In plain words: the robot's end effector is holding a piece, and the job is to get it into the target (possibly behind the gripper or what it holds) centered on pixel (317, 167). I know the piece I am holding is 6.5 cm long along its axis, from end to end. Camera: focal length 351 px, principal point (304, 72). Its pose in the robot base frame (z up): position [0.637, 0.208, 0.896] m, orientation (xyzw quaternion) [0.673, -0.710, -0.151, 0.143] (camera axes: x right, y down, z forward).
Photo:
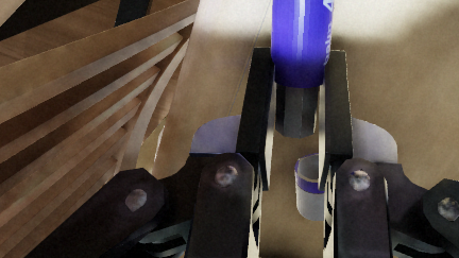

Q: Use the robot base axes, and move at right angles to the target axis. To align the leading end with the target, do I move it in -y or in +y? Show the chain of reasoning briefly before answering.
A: Move right ≈ 7.5 mm, along [-0.03, -1.00, -0.01]
Move away from the camera ≈ 13.5 mm, along [0.00, 0.01, -1.00]
y: 7.5 × -1.0 + 13.5 × 0.01 = -7.4 mm
Answer: -y

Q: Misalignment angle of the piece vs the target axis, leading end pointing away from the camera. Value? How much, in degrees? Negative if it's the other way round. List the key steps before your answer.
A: Leading end at (295, 128)
30 mm back along its center line: (301, 40)
If it were straight, that would be at (292, 42)
The difference has a component of 2.2 px away from the camera
At about 1.08 px/mm, that's 2.2 / 1.08 = 2.0 mm
Its tail end leans asin(2.0 / 30) = 4° that way, so its leading end points towards the camera
Answer: -4

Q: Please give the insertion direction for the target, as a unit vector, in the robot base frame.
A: [-1.00, 0.03, 0.00]

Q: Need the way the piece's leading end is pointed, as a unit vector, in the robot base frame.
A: [-0.99, 0.12, 0.07]

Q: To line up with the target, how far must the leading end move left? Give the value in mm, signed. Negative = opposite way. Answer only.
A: -7.5

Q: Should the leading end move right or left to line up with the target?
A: Right

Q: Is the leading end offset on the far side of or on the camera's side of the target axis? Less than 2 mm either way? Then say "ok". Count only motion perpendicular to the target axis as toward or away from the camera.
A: Camera's side

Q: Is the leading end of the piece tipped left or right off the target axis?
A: Left

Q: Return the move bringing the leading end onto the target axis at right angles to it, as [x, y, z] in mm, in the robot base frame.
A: [-0.3, -7.4, -13.5]

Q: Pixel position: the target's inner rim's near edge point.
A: (318, 180)

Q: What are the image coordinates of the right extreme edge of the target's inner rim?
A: (336, 166)

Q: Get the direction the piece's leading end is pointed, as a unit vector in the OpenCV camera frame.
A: [-0.07, 0.94, 0.34]

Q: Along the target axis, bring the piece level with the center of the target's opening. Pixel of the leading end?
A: (298, 191)

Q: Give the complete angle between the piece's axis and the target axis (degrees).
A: 6
